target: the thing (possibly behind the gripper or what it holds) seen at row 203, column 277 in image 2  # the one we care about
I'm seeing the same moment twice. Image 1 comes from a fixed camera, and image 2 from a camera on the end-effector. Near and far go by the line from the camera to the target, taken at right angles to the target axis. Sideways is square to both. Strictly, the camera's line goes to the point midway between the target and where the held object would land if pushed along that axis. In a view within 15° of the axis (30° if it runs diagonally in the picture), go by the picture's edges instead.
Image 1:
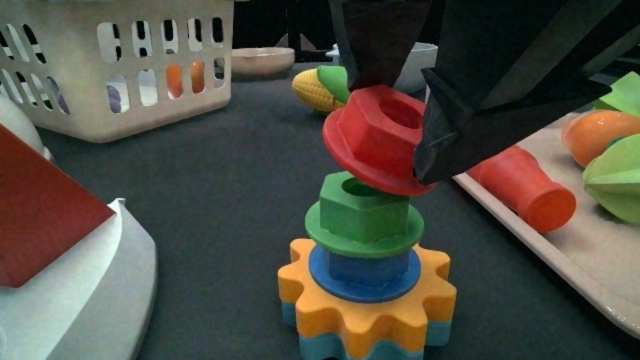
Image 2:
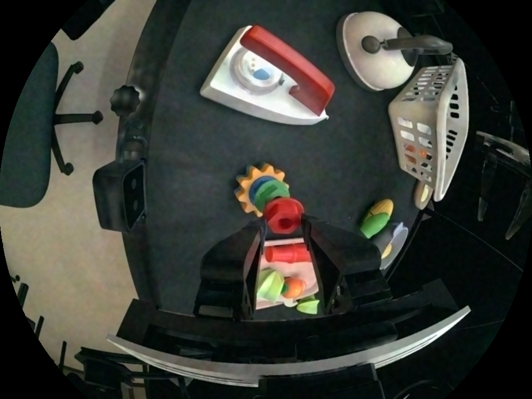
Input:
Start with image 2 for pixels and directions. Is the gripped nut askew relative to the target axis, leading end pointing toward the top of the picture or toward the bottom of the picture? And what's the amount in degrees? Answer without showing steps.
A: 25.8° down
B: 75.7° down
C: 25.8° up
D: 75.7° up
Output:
C
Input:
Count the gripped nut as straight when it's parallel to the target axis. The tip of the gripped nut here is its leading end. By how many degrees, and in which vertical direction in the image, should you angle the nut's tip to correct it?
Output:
25.8° down
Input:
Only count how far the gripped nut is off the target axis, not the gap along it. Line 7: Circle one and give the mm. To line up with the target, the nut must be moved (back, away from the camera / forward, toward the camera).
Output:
Forward, toward the camera, 4 mm
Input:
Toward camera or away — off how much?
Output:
4 mm away from the camera.
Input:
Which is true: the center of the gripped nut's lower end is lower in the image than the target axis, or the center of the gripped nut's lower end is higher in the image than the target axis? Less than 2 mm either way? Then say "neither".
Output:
Lower
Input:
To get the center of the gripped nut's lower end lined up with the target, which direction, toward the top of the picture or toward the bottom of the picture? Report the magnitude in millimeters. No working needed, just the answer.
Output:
Up, 3 mm
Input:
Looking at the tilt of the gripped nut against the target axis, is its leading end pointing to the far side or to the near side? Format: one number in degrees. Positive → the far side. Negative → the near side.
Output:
5.0
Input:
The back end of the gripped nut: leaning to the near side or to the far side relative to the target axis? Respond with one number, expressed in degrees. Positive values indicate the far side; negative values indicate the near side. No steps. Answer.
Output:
-5.0
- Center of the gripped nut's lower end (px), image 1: (380, 150)
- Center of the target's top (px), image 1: (364, 185)
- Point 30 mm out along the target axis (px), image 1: (368, 76)
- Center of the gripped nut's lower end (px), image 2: (283, 212)
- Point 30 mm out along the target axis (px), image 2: (295, 219)
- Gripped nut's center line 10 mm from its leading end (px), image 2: (284, 221)
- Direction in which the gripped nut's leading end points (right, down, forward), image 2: [-0.01, -0.63, 0.78]
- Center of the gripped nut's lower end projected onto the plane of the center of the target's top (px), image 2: (278, 207)
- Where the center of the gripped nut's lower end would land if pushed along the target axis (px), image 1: (379, 182)
